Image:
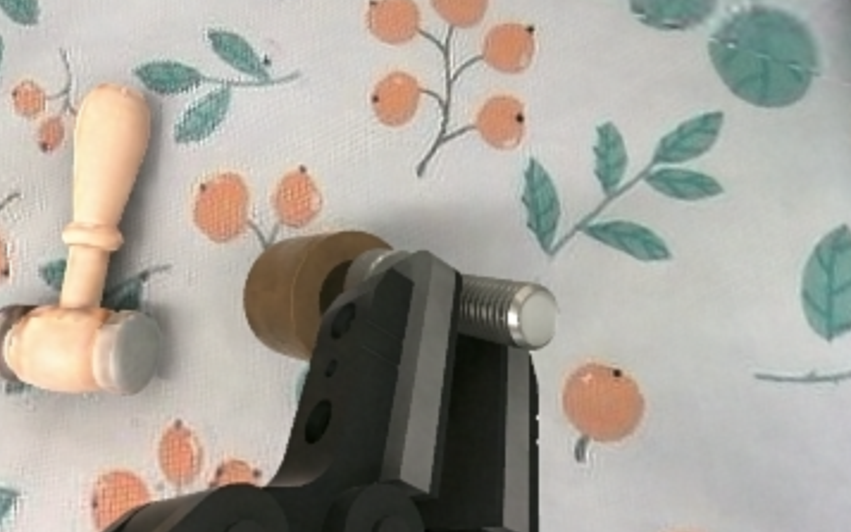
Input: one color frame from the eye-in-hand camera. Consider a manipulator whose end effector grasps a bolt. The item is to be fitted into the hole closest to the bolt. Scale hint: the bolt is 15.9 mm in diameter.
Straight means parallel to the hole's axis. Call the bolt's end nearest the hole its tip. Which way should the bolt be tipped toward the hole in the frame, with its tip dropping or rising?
dropping
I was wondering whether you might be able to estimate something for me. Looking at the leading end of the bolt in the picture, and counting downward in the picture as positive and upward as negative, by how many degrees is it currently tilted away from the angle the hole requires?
-4°
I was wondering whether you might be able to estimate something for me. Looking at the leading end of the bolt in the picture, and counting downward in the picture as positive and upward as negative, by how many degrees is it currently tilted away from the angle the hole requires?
-4°
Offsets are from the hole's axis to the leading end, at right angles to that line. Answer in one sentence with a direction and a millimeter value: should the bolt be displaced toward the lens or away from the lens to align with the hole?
It should be displaced 8.8 mm away from the lens.
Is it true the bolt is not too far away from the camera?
Yes
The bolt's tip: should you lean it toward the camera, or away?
toward
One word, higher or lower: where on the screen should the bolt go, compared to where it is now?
lower
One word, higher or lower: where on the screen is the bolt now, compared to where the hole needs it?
higher
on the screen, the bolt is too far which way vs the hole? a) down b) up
b
